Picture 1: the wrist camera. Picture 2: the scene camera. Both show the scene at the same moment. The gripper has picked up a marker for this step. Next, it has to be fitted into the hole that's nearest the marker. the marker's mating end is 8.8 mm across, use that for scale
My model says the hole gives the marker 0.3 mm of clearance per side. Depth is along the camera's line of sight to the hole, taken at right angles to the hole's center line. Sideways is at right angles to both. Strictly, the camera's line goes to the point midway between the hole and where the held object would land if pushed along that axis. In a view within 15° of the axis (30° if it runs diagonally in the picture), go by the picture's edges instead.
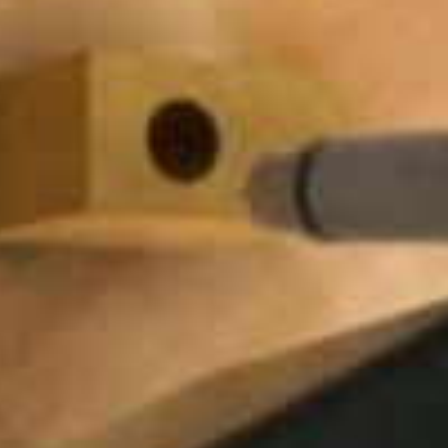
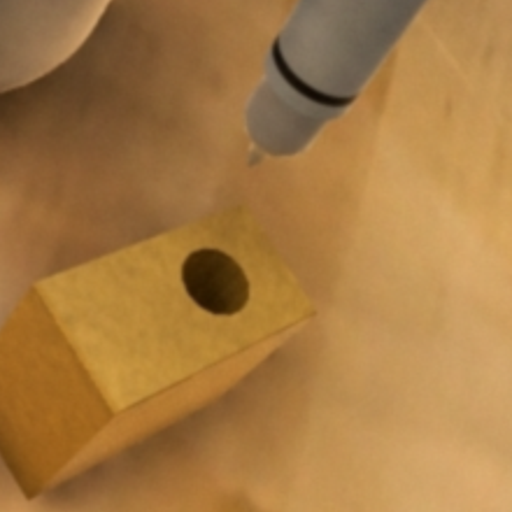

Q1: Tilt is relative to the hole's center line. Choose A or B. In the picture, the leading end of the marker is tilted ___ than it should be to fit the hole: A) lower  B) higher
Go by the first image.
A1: B
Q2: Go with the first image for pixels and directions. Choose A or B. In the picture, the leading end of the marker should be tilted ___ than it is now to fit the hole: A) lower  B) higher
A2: A
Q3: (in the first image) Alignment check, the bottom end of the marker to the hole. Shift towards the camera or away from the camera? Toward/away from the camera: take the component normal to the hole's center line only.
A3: away
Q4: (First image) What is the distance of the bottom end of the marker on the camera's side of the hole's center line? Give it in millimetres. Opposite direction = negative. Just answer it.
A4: 4
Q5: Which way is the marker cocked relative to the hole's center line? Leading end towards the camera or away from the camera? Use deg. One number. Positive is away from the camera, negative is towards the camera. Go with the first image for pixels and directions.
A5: -1
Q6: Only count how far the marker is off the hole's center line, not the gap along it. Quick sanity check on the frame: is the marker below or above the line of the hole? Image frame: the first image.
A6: Below
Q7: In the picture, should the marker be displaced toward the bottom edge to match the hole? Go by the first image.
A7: No
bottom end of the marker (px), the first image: (236, 195)
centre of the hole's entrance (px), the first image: (183, 141)
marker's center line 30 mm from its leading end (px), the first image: (428, 185)
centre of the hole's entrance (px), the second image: (216, 281)
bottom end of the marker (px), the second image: (250, 164)
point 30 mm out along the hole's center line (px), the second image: (347, 146)
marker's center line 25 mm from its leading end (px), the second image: (353, 13)
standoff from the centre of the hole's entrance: 14 mm
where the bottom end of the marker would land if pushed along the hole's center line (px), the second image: (198, 224)
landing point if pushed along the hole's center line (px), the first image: (163, 210)
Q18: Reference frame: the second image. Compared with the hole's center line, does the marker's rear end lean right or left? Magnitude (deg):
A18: left, 5°
